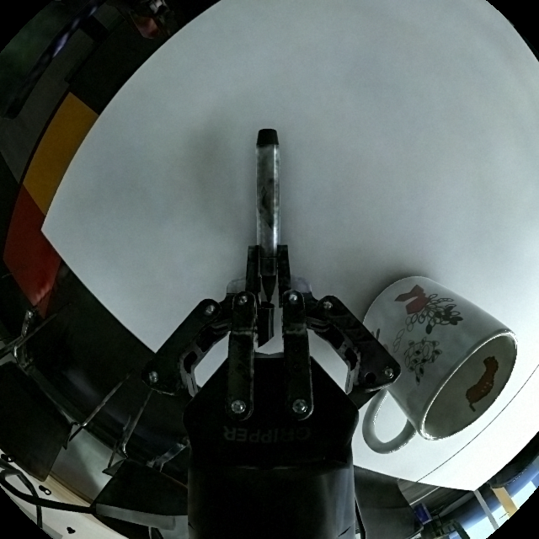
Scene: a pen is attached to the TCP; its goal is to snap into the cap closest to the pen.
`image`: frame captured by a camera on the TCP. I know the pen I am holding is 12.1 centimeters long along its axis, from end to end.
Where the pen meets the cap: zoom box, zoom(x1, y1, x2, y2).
zoom(220, 250, 320, 350)
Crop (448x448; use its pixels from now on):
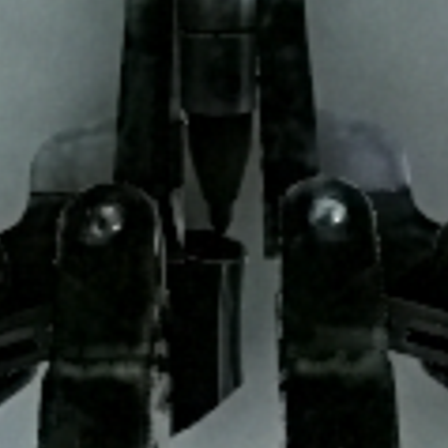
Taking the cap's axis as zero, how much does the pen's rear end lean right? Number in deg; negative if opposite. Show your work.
Leading end at [220, 234]
30 mm back along its center line: [219, 60]
If it were straight, that would be at [255, 59]
The difference has a component of 35.6 px left
At about 6.37 px/mm, that's 35.6 / 6.37 = 5.6 mm
Its rear end leans asin(5.6 / 30) = 11° that way, so its leading end points right
=> -11
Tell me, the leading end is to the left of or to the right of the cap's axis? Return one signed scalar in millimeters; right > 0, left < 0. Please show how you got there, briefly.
Leading end at [220, 234], cap at [202, 244]
Gap along the axis ≈ 3.8 mm
Pushed straight in, it lands at [216, 254]
Its miss has a component of 15.8 px right
Scale that way ≈ 5.94 px/mm
Offset = 15.8 / 5.94 = 2.7 mm
=> +2.7
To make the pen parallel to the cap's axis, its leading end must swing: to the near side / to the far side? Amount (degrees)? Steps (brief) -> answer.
If it were straight, the pen would be seen about 70° from end-on
It's seen about 63° from end-on
Its rear end leans 70 - 63 = 7° to the near side, so its leading end points to the far side
=> near side, 7°
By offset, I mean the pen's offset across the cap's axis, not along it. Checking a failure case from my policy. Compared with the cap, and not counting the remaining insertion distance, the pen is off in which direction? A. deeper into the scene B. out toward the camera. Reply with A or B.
B
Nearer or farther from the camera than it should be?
nearer
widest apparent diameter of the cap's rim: 80 px
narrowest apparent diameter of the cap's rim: 28 px
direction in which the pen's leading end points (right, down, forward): [0.01, 0.95, 0.32]
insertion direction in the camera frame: [-0.19, 0.96, 0.21]
